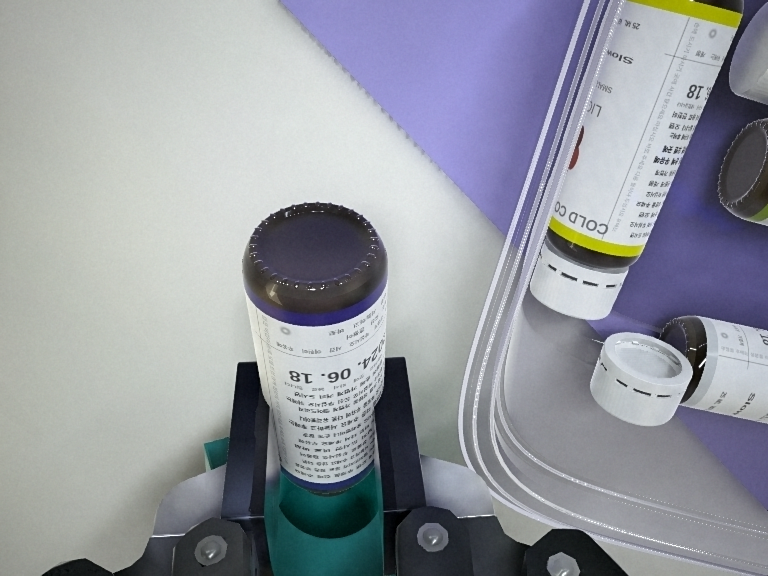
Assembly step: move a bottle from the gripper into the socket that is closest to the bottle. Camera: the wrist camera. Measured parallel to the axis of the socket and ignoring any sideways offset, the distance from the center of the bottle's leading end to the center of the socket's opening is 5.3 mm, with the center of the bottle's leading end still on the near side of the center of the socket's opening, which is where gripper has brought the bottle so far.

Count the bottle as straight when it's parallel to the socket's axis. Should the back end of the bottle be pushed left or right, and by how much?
Right, 7°
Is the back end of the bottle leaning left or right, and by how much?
Left, 7°
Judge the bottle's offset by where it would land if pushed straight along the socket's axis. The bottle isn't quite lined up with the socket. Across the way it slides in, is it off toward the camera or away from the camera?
away
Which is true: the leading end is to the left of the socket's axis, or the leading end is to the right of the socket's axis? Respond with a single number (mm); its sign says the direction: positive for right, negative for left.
-1
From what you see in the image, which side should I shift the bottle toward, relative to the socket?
The right
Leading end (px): (328, 464)
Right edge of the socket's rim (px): (383, 494)
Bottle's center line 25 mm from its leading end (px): (324, 403)
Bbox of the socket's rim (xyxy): [275, 438, 383, 538]
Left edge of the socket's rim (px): (276, 477)
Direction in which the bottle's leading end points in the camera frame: [-0.02, 0.69, 0.72]
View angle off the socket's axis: 28°
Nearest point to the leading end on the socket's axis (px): (331, 474)
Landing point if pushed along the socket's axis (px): (326, 476)
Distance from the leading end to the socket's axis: 3 mm
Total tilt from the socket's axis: 7°
